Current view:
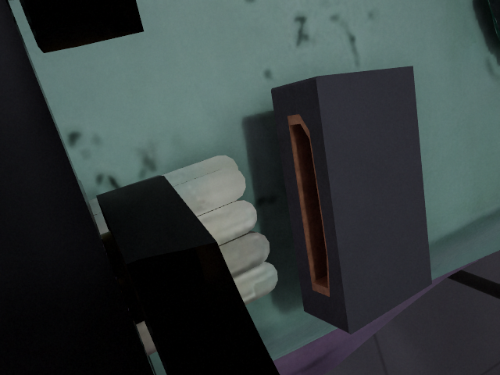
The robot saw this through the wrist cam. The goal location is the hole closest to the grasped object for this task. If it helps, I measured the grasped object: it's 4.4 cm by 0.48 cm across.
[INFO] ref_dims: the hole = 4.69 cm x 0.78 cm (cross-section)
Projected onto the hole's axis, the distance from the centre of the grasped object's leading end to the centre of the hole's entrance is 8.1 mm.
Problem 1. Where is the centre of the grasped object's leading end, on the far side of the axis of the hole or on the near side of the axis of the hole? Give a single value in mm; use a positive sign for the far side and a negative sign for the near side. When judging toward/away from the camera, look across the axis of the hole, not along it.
15.4

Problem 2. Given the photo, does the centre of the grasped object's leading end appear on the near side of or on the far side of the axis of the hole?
far side

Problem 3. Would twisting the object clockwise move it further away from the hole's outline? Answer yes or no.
No

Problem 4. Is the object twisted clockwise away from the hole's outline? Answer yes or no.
No

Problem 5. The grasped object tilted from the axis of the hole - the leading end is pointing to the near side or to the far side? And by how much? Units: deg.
near side, 11°

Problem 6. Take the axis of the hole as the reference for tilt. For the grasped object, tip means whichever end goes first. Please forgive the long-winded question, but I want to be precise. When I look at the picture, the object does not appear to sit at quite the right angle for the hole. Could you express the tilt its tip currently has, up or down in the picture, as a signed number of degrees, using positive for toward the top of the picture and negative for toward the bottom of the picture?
+4°

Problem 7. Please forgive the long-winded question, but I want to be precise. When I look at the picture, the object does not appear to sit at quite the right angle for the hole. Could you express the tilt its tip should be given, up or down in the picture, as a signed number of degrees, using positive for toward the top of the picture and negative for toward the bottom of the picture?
-4°

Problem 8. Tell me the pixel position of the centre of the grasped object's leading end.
(258, 219)

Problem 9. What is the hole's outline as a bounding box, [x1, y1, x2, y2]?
[289, 123, 327, 287]

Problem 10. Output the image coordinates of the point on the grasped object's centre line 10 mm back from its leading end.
(228, 232)

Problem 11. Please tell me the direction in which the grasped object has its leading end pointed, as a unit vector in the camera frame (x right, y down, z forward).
[0.87, -0.34, 0.36]

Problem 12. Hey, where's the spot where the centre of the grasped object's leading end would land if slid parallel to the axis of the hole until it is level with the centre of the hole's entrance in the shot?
(279, 212)

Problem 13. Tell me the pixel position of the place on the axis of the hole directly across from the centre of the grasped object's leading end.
(288, 215)

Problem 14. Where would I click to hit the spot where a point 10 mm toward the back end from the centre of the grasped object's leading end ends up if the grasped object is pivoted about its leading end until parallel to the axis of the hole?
(230, 228)

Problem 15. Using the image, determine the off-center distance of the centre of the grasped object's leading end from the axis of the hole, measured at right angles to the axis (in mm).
15.5 mm
